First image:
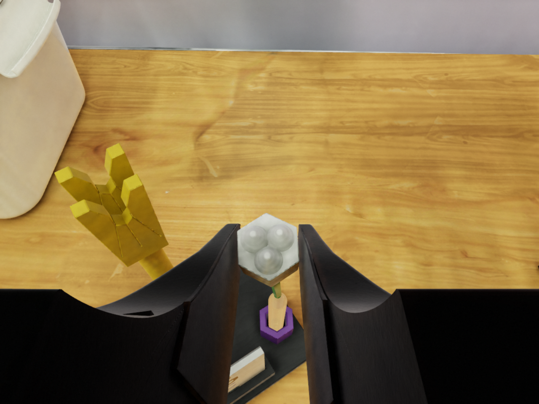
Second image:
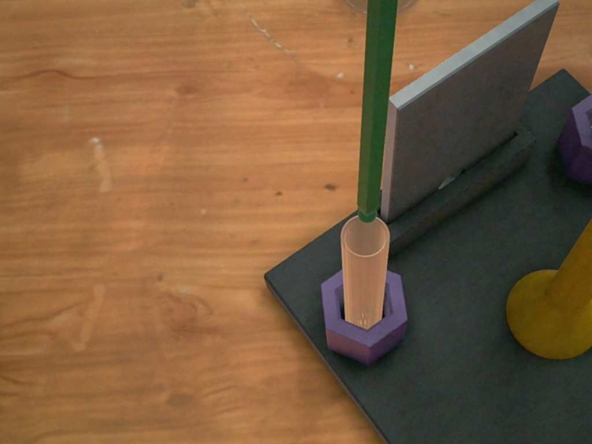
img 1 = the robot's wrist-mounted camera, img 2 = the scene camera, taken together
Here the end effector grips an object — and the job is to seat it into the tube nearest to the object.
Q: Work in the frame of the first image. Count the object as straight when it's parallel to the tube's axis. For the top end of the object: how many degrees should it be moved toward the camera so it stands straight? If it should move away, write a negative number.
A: -10°

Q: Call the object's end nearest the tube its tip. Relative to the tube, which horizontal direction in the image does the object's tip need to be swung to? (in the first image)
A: Left
